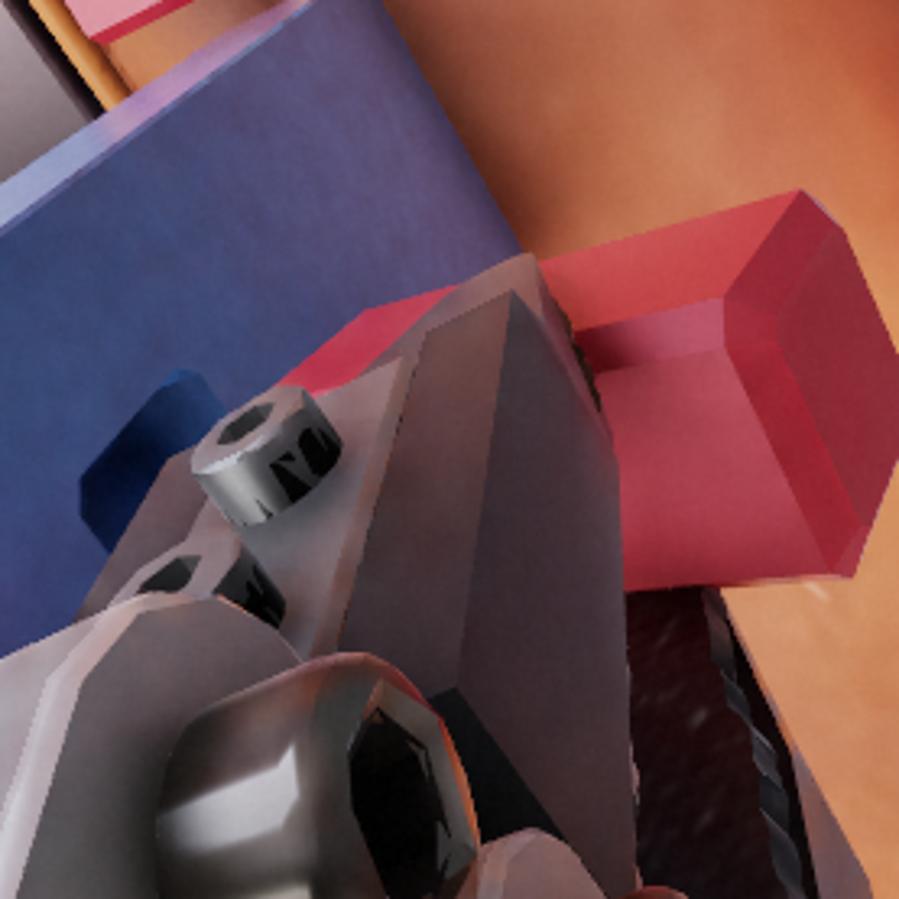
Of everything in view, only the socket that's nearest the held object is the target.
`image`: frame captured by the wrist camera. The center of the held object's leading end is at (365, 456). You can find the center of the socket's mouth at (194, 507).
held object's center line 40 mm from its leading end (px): (767, 383)
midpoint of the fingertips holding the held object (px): (560, 373)
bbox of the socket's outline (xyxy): [64, 355, 299, 676]
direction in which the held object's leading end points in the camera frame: [-0.79, 0.25, 0.56]
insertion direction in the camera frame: [-0.87, 0.34, 0.35]
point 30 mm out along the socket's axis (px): (461, 421)
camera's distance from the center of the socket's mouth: 12.2 cm
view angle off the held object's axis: 43 deg
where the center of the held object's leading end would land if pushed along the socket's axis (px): (190, 512)

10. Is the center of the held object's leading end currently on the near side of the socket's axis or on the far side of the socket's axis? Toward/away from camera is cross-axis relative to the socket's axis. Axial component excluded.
near side

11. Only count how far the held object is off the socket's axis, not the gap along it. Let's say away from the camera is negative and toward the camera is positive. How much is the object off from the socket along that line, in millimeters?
+0.7 mm

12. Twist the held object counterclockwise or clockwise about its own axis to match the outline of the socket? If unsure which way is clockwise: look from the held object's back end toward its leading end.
counterclockwise

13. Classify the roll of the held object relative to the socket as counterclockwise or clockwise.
clockwise

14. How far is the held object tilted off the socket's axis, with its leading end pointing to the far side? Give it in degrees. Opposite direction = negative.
12

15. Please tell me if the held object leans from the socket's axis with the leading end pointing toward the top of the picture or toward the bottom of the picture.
up

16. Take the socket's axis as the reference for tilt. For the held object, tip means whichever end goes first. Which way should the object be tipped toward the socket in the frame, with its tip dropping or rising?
dropping

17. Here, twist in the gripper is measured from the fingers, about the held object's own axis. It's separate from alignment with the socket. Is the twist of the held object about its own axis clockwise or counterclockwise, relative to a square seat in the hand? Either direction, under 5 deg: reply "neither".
clockwise
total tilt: 13 deg
